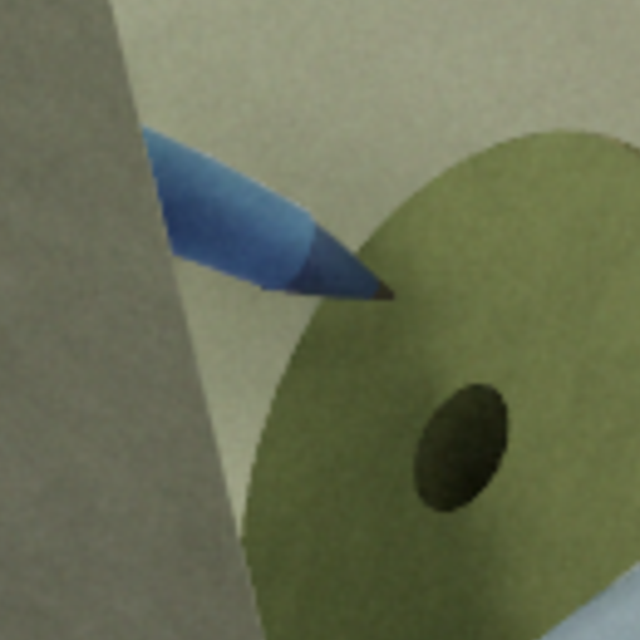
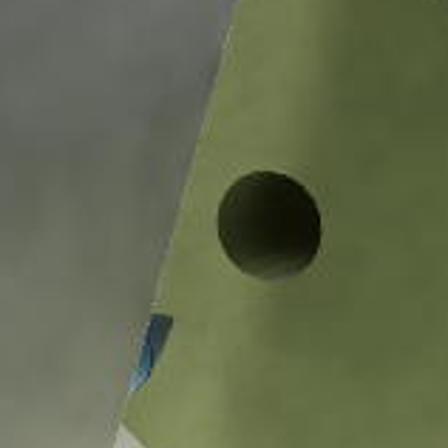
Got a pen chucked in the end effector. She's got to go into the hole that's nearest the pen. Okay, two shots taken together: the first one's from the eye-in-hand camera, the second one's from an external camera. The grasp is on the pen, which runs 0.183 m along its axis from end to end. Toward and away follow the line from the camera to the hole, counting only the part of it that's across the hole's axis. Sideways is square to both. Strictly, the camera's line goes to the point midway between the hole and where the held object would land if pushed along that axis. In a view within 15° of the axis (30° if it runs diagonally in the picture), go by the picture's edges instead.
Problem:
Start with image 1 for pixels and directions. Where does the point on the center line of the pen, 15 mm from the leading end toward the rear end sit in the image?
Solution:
[210, 216]

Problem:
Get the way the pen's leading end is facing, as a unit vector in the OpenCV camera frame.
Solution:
[0.79, 0.32, 0.53]

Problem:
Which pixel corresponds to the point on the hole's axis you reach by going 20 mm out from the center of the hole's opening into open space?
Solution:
[232, 345]

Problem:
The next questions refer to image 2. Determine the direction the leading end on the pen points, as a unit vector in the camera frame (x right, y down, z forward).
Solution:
[0.44, -0.05, 0.89]

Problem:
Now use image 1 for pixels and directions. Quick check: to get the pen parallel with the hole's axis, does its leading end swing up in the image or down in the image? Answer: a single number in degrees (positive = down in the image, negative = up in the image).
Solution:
+1

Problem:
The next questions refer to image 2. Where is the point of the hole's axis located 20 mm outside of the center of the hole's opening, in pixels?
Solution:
[147, 257]

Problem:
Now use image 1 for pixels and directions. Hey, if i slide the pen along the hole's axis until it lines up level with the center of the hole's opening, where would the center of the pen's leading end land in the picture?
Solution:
[467, 332]

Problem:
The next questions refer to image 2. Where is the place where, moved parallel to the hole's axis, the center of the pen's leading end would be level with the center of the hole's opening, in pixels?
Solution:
[209, 304]

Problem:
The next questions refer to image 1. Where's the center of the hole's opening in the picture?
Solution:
[461, 447]

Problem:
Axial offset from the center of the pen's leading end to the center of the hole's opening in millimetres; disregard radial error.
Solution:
6.8 mm

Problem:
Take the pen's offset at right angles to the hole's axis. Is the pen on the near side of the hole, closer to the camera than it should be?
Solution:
No

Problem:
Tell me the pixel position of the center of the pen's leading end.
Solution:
[393, 297]

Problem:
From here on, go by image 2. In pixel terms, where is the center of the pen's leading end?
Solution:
[171, 319]

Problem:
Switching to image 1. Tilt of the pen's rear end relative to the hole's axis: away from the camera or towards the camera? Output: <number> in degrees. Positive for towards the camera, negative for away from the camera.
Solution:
-5

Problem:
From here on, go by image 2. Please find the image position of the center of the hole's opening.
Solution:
[267, 226]

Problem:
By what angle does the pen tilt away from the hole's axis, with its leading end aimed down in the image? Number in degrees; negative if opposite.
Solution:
-5
